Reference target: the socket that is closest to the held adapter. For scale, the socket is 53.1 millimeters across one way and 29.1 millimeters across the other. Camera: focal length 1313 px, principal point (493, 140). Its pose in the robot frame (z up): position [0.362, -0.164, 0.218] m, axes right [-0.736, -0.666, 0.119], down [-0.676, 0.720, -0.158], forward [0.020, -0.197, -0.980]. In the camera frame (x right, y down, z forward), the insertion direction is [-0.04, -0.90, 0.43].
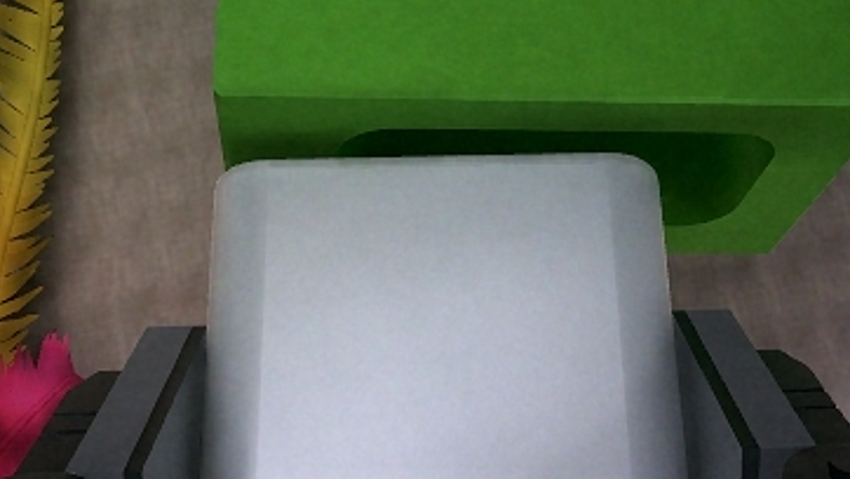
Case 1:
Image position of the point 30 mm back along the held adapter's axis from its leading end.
(443, 444)
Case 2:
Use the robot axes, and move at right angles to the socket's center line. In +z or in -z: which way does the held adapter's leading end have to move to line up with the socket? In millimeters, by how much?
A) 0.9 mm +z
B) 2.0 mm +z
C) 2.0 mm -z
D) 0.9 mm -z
C
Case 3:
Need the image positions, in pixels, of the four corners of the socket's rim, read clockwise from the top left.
(337, 127), (791, 133), (722, 226), (334, 225)
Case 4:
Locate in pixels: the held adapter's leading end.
(438, 197)
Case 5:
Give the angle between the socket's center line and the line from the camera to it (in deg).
66°
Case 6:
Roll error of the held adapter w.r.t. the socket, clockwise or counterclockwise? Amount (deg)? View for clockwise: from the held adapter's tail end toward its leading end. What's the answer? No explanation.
Counterclockwise, 5°
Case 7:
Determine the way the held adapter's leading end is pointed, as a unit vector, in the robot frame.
[0.65, -0.71, -0.28]
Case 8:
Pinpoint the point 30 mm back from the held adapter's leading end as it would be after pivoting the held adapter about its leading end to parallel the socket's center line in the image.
(445, 444)
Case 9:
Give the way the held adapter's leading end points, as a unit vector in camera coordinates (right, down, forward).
[-0.04, -0.90, 0.43]
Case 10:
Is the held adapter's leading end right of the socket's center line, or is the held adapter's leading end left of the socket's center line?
Left
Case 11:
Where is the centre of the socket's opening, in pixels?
(549, 182)
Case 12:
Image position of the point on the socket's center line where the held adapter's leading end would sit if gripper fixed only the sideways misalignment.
(550, 204)
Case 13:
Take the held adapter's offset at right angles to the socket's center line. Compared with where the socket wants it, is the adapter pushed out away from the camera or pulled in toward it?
Pulled in
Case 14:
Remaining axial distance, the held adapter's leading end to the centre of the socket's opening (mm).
3.0 mm
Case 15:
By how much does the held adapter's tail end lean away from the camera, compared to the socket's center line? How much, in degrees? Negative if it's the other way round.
0
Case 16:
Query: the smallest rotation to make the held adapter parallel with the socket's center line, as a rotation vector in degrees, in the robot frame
[0, 0, 0]
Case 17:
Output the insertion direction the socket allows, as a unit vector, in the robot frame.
[0.65, -0.70, -0.29]
